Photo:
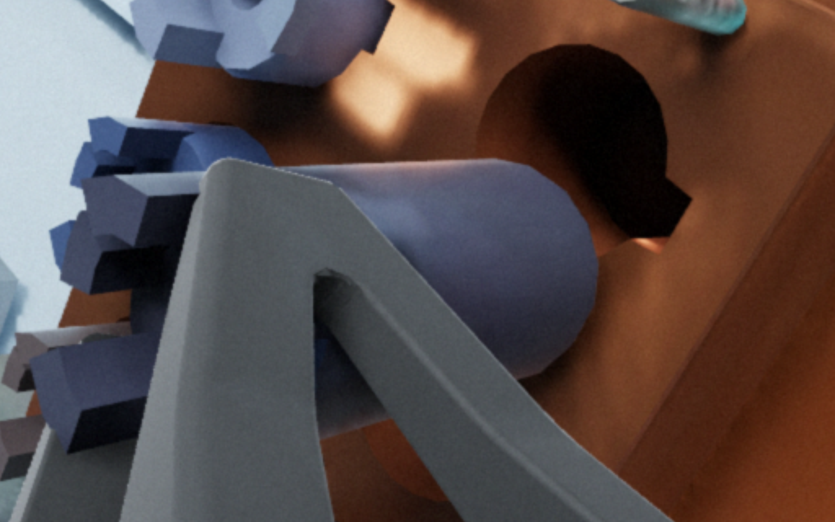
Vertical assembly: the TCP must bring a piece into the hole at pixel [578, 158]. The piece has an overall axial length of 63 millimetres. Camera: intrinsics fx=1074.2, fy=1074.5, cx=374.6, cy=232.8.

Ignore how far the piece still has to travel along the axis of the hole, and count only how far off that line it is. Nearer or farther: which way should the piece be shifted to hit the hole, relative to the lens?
Nearer

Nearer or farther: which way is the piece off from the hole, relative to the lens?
Farther

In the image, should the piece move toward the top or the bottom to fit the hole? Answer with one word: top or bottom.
top

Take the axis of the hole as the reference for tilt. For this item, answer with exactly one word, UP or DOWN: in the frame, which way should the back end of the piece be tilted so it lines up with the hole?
UP

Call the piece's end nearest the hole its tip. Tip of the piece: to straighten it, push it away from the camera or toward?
Away

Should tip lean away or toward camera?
away

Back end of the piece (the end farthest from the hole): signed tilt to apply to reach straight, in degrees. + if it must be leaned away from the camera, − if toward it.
-2°
